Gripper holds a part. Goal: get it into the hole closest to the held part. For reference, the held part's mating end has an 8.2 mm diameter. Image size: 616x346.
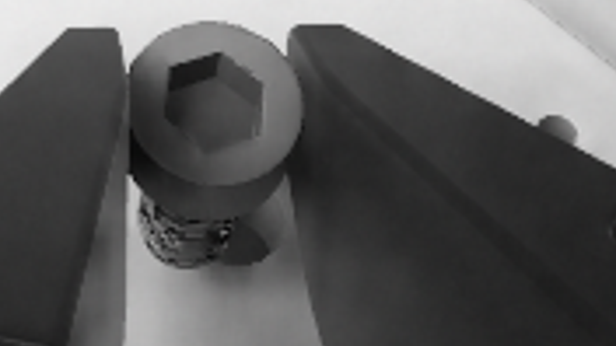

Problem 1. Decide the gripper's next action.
Tilt the part's upper end 7° away from the camera, pivoting on its bottom. Move the part 4 mm right and 3 mm away from the camera. Then push it straight in.
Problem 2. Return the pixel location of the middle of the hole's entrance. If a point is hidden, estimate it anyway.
(234, 217)
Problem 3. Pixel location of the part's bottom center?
(184, 222)
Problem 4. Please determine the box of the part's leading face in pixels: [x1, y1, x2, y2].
[137, 177, 231, 269]
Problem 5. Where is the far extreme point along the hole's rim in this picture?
(242, 173)
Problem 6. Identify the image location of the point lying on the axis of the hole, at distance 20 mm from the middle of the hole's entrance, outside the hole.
(259, 106)
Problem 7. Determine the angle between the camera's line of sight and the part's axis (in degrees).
18°
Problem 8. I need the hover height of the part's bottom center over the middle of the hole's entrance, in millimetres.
2 mm
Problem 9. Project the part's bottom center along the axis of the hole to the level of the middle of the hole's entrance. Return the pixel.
(182, 232)
